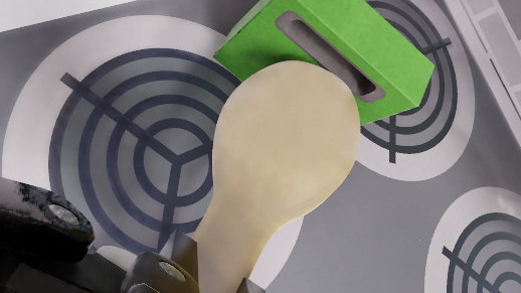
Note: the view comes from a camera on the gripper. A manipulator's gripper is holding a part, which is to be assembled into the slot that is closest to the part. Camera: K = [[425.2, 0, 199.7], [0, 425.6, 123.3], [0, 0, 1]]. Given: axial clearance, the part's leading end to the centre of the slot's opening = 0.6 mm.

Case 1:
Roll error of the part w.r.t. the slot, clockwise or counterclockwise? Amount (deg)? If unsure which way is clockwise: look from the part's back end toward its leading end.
23° counterclockwise
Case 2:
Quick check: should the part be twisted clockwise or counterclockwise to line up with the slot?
clockwise
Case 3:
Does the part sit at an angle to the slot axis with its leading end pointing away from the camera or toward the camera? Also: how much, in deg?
1° toward
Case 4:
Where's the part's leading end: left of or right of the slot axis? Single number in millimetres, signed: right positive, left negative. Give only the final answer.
-0.6
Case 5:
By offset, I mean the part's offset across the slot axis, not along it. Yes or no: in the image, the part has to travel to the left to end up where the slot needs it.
No
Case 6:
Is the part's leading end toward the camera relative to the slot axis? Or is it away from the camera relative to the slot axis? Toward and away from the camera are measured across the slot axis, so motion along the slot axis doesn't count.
away
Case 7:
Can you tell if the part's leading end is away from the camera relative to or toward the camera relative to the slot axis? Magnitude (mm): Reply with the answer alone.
6.6 mm away
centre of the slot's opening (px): [330, 59]
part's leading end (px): [321, 70]
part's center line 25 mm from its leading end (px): [290, 126]
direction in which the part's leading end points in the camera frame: [0.51, -0.77, 0.40]
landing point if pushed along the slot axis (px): [322, 69]
